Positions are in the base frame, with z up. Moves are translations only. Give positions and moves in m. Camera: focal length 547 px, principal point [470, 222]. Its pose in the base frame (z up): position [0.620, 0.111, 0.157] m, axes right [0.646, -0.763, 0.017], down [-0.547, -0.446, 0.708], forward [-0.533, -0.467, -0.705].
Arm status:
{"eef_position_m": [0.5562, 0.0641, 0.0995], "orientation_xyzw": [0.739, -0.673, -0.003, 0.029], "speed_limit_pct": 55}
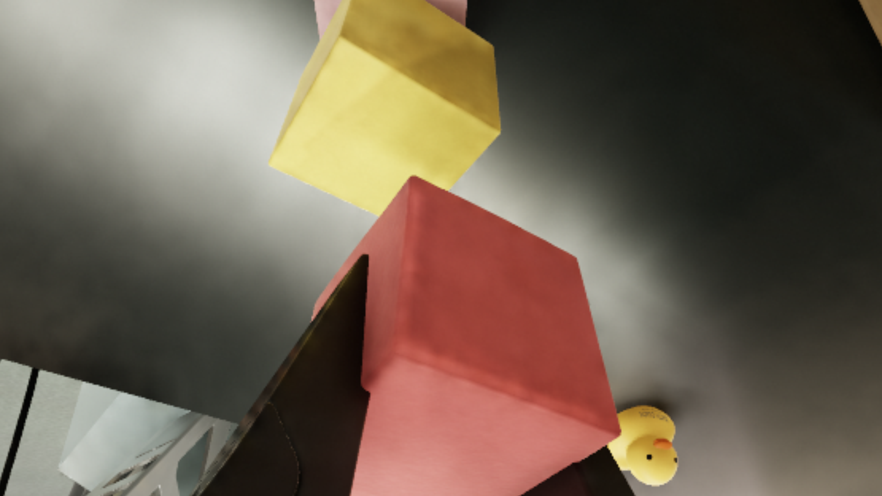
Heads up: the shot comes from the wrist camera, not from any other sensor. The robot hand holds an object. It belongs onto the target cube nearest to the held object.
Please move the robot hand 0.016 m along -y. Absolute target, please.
[0.5562, 0.0481, 0.0995]
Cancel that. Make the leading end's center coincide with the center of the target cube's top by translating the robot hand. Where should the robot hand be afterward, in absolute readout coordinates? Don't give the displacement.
[0.5577, 0.0816, 0.0766]
